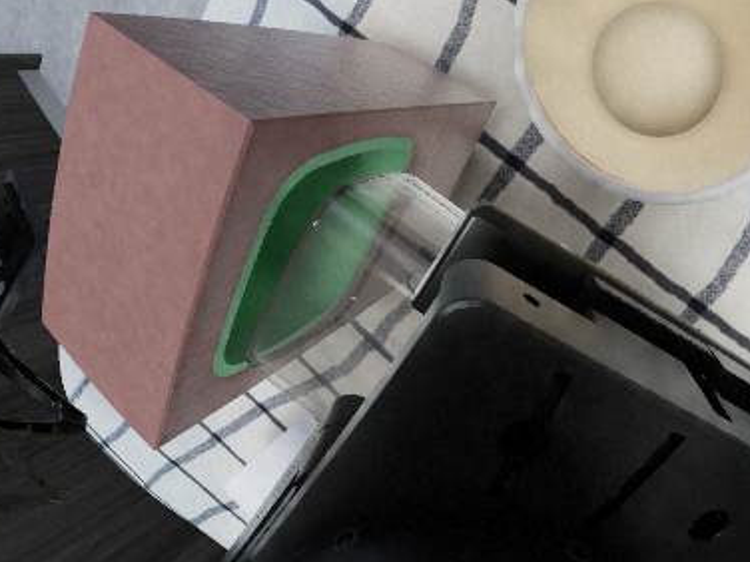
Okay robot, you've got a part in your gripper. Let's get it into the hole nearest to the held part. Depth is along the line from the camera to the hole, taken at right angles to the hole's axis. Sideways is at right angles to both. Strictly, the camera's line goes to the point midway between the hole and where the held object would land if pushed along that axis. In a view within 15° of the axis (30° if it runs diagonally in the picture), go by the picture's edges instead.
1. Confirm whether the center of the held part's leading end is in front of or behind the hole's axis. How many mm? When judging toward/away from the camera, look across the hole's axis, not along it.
Behind, 7.3 mm
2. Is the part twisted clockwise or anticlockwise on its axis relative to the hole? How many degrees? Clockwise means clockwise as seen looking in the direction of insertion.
Clockwise, 7°
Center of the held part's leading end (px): (335, 266)
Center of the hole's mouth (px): (320, 255)
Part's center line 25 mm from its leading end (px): (401, 315)
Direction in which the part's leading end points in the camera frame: [-0.79, -0.53, 0.32]
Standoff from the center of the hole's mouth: 3.2 mm
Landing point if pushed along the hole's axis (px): (327, 260)
